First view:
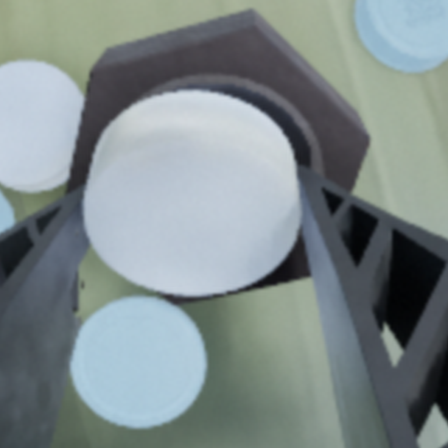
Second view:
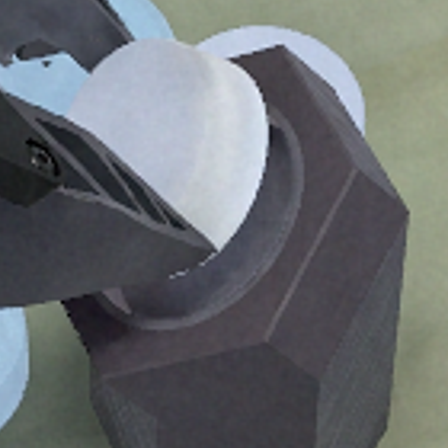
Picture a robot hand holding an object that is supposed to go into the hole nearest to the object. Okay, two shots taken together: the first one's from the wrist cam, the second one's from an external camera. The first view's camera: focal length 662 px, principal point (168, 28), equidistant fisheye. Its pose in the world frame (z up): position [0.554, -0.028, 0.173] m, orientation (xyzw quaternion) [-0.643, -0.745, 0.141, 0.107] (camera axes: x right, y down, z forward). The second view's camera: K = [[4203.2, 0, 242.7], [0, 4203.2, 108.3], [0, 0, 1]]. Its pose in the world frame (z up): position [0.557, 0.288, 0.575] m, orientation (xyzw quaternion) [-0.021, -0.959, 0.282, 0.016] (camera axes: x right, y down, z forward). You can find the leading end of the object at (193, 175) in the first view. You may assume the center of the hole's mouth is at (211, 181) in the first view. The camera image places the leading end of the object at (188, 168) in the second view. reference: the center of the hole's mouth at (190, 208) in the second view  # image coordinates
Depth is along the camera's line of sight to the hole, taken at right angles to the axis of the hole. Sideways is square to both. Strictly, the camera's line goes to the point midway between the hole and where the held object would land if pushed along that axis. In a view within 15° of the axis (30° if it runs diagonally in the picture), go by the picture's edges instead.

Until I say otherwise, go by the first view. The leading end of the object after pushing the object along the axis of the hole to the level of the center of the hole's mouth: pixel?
(195, 162)

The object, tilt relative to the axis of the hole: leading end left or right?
left

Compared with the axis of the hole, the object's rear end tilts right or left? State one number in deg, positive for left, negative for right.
-3

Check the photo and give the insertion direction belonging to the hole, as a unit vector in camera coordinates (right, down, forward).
[0.10, -0.22, 0.97]

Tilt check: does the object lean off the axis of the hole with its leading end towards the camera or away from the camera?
towards

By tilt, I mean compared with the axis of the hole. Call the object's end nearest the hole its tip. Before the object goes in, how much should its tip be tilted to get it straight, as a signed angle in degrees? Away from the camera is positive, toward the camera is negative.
+14°

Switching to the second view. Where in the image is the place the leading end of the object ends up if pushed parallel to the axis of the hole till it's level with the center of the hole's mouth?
(207, 183)

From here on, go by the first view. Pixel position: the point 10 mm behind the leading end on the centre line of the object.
(191, 217)

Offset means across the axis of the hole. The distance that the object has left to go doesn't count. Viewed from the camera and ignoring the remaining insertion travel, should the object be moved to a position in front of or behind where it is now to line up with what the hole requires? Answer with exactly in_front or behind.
behind

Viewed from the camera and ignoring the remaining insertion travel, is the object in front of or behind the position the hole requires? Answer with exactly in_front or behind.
in_front

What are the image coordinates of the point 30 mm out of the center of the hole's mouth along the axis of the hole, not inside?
(202, 281)

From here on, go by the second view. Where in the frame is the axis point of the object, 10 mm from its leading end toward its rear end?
(137, 148)

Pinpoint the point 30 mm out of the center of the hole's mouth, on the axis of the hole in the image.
(73, 117)
